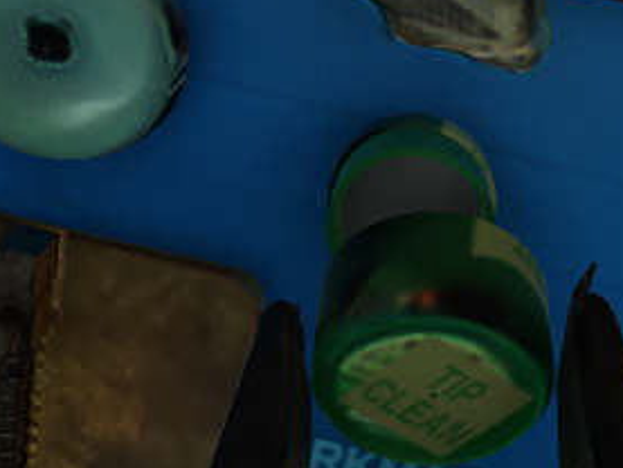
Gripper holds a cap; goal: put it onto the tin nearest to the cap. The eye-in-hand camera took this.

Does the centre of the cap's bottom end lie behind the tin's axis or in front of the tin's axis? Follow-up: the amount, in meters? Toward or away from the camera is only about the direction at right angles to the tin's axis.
Behind, 0.0015 m
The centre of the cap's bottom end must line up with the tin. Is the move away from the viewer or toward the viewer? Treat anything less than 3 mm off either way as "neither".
neither
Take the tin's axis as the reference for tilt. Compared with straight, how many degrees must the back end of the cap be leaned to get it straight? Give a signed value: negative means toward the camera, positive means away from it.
-20°
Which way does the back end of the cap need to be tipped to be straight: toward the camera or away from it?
The back end needs to be tipped toward the camera.
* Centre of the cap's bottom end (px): [433, 301]
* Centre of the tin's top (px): [410, 229]
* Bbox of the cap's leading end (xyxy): [320, 211, 546, 380]
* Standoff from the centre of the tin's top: 0.0266 m
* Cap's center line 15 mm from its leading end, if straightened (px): [434, 347]
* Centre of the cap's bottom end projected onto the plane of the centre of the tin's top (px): [431, 239]
